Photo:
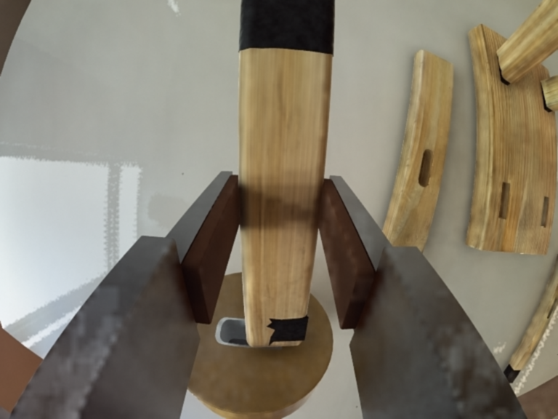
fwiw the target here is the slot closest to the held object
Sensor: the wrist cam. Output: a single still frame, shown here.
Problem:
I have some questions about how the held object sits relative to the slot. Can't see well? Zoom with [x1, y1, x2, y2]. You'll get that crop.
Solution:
[160, 130, 410, 380]
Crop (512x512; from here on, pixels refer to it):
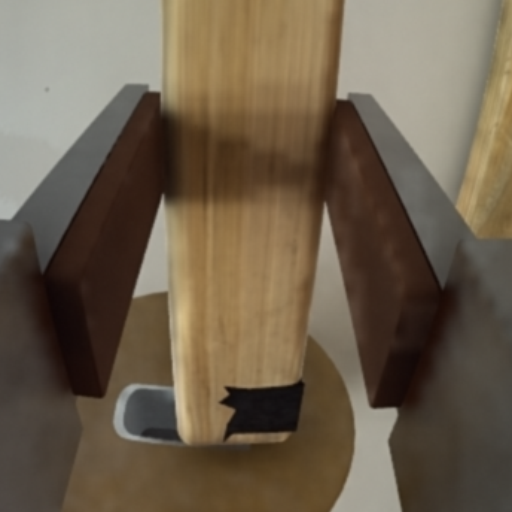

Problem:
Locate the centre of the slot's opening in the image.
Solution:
(183, 415)

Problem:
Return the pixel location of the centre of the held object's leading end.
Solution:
(234, 428)

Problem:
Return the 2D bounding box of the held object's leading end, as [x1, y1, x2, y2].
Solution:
[179, 410, 290, 447]

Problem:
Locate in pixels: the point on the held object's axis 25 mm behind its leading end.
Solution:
(237, 354)

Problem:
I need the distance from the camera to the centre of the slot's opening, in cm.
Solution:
13.4 cm

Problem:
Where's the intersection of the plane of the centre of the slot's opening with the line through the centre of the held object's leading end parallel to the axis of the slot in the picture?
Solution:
(234, 441)

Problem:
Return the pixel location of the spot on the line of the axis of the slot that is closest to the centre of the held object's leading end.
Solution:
(181, 401)

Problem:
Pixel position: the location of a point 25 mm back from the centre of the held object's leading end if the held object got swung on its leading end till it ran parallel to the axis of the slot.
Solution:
(237, 372)

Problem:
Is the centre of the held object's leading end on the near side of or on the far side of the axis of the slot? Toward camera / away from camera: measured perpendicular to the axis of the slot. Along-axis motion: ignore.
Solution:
Near side

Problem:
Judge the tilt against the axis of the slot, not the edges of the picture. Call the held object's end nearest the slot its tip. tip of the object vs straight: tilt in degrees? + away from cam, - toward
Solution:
-11°

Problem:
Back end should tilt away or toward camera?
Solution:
toward

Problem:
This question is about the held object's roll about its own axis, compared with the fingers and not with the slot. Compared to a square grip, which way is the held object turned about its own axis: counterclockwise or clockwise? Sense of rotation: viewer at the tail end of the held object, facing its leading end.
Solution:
Counterclockwise

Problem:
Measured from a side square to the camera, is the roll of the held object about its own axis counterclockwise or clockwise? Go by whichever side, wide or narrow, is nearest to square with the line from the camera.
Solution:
Counterclockwise

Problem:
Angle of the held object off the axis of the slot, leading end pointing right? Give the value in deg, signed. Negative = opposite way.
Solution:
-1

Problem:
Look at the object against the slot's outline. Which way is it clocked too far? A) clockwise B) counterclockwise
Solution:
B

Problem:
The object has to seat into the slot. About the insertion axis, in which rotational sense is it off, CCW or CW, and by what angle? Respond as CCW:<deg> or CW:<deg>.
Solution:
CCW:7
